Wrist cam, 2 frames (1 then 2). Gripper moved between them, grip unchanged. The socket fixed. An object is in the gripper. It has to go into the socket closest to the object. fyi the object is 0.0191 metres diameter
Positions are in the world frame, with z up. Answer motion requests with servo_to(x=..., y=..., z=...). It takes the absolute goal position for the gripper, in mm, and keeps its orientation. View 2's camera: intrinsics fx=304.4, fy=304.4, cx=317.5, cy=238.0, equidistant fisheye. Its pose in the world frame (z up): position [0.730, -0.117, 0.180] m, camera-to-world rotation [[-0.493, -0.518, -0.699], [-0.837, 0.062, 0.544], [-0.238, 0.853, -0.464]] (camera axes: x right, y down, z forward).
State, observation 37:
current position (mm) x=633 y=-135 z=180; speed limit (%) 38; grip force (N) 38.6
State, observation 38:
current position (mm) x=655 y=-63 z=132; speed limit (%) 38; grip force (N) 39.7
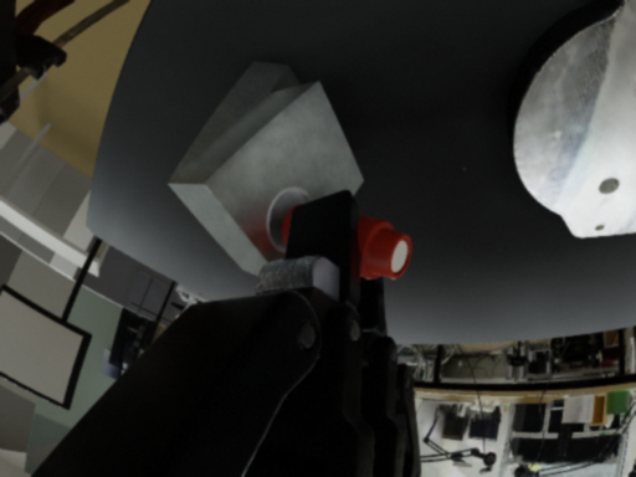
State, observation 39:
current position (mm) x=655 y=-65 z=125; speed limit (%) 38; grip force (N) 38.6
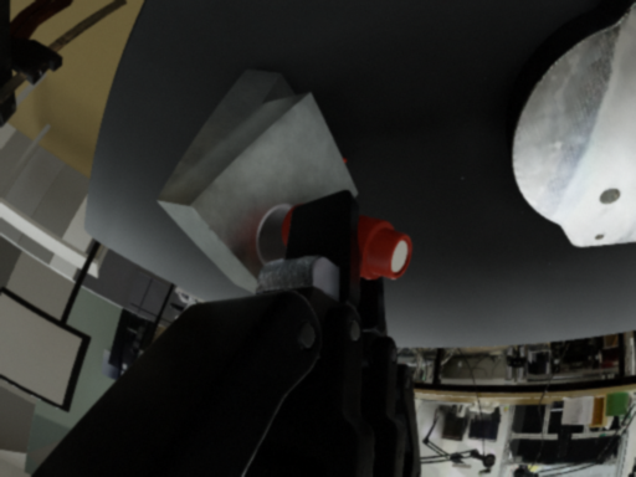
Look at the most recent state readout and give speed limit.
38%
